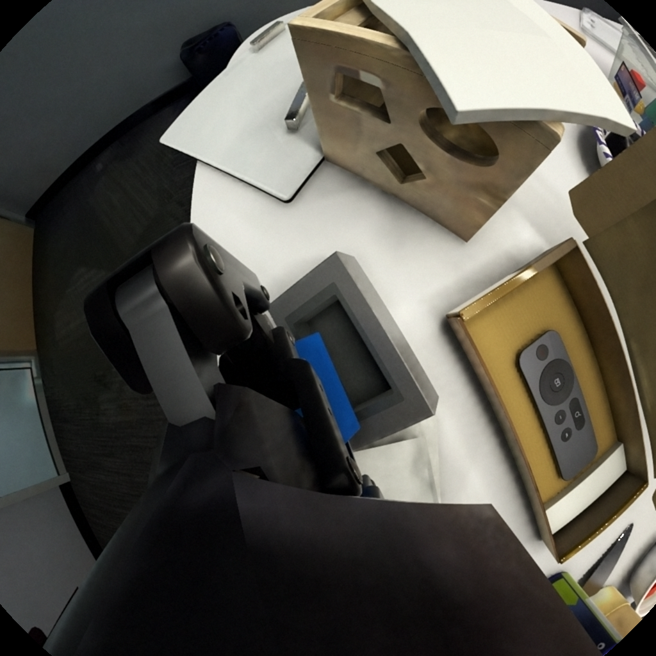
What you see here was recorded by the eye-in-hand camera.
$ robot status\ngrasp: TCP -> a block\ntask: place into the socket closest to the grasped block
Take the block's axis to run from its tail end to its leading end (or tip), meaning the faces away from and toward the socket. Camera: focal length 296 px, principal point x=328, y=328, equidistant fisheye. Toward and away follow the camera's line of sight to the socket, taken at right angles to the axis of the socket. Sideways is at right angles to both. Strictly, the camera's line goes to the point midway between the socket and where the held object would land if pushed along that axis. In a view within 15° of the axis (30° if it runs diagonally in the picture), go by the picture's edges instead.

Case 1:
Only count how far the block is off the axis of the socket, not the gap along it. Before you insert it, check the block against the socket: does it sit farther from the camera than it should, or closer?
Farther
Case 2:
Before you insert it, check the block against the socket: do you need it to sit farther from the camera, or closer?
Closer
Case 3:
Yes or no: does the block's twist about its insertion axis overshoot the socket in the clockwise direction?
Yes
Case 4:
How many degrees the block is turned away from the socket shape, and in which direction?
10° clockwise
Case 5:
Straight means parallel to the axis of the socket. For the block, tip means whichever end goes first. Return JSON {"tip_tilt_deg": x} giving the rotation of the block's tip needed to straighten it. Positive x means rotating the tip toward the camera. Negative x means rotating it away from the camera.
{"tip_tilt_deg": -11}
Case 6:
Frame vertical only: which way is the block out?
Toward the bottom
